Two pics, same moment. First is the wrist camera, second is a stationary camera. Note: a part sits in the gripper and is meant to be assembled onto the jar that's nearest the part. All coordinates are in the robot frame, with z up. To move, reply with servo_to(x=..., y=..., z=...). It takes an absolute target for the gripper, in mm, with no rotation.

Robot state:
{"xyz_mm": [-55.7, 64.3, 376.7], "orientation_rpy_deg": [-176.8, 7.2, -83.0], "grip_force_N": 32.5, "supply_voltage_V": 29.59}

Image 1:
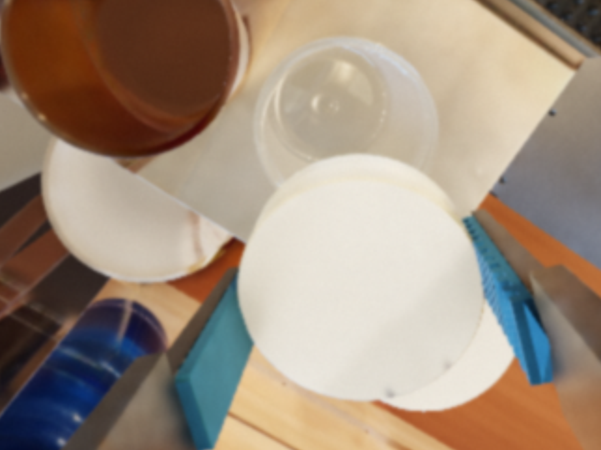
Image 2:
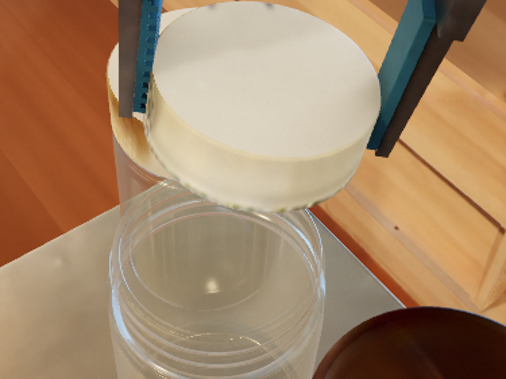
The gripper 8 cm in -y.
servo_to(x=-55.7, y=-15.7, z=376.7)

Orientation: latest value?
[-176.8, 7.2, -83.0]
